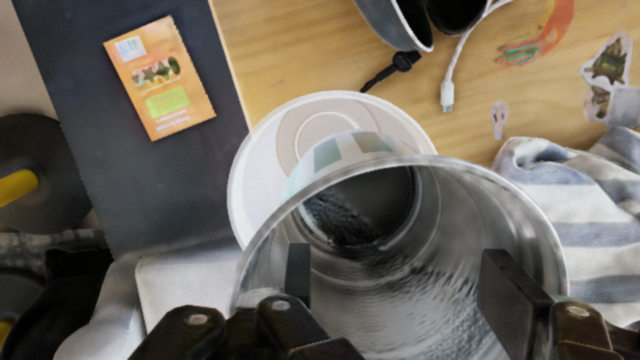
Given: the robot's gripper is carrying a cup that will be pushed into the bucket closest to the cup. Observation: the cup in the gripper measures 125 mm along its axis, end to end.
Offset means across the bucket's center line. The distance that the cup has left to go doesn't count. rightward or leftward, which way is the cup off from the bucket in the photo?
rightward
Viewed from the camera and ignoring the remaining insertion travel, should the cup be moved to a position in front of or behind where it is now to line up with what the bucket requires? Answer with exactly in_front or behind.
behind
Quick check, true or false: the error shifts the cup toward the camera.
True
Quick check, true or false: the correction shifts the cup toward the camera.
False
